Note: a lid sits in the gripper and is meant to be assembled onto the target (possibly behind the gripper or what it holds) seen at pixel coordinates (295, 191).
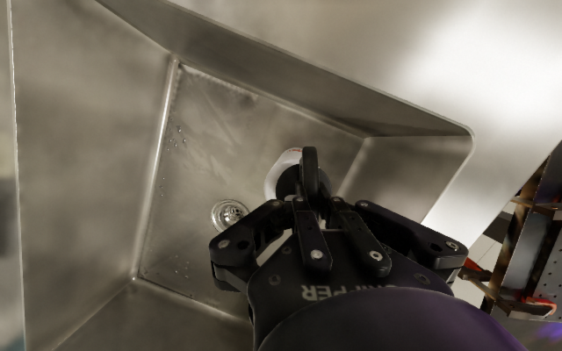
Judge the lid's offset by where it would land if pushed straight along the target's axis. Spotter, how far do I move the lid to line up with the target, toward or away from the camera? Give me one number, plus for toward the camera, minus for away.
-4.8 mm

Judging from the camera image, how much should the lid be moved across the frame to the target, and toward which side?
8.4 mm toward the left

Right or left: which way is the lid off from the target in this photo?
It's off to the right.

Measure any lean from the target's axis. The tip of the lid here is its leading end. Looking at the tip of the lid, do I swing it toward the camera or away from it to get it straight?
Toward

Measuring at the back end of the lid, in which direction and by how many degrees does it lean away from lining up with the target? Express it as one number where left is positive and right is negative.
-7°
